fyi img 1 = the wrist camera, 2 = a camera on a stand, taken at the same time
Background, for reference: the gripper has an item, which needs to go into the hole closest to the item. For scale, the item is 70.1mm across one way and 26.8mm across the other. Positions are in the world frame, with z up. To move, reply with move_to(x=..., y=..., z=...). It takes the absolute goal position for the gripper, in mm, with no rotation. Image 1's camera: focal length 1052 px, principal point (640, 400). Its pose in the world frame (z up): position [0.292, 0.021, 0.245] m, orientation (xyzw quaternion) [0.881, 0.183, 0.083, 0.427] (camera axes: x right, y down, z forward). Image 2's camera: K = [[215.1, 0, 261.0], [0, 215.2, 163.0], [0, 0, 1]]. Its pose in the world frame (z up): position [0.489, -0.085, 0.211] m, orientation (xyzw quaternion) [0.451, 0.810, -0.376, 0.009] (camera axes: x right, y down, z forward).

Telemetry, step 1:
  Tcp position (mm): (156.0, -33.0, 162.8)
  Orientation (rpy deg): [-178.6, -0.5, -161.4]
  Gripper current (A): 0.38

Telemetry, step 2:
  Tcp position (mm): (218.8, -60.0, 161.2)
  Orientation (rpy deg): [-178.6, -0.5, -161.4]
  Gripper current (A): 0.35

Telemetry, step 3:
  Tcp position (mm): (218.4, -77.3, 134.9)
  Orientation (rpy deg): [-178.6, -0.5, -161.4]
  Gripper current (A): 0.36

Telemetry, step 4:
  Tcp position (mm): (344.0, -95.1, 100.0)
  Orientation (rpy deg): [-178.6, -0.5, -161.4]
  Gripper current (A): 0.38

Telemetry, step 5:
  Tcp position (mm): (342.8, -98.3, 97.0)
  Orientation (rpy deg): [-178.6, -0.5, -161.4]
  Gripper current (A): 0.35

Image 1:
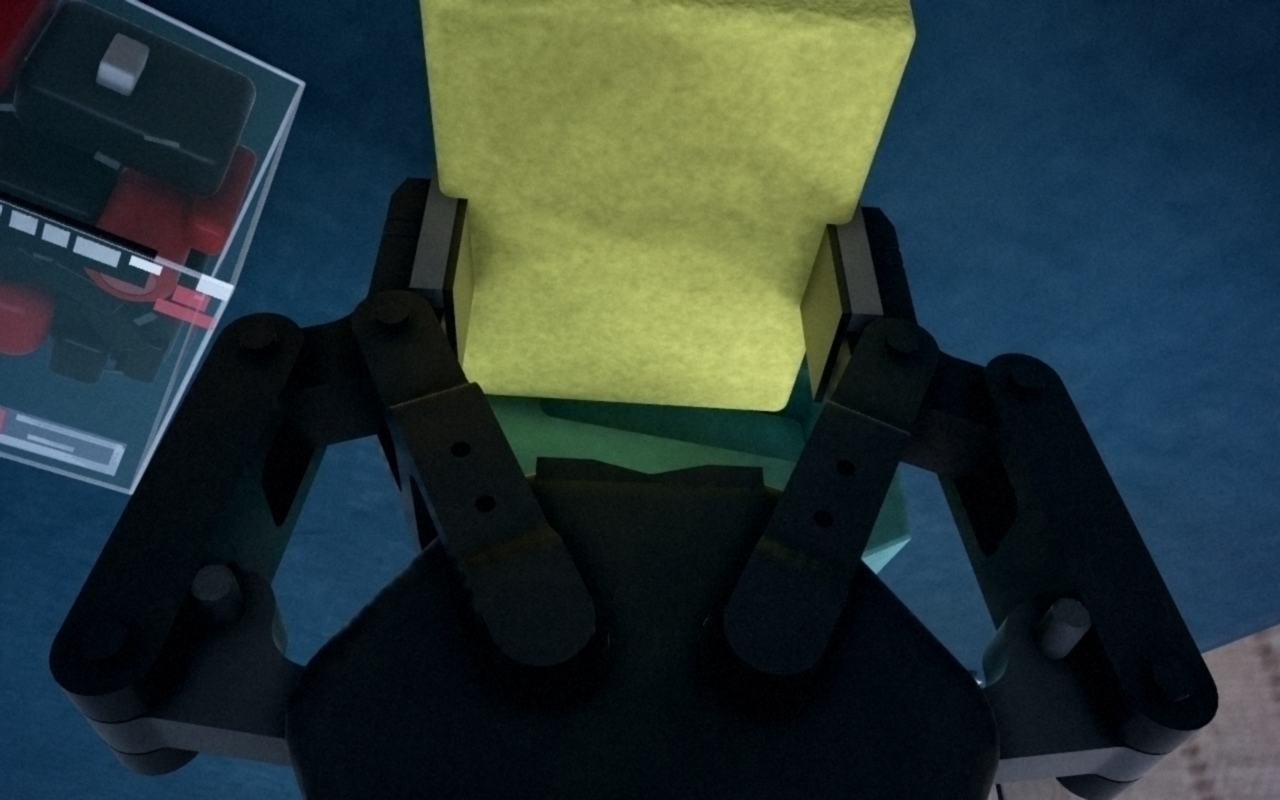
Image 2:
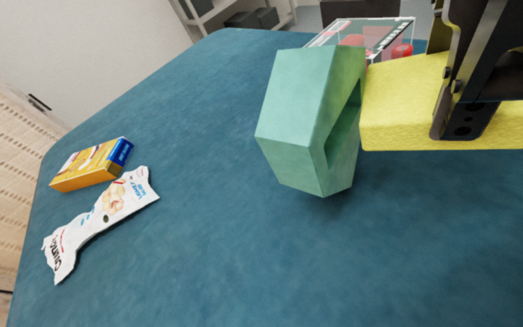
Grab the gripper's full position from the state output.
(342.8, -98.3, 97.0)
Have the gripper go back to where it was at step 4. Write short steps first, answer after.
Now at (342.8, -98.3, 97.0)
Move by (1.2, 3.2, 3.0)
x: 342.8 + 1.2 = 344.0
y: -98.3 + 3.2 = -95.1
z: 97.0 + 3.0 = 100.0
Final answer: move_to(x=344.0, y=-95.1, z=100.0)
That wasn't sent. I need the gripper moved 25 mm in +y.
move_to(x=342.8, y=-73.3, z=97.0)
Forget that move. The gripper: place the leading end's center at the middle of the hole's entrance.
move_to(x=362.9, y=-104.2, z=96.3)
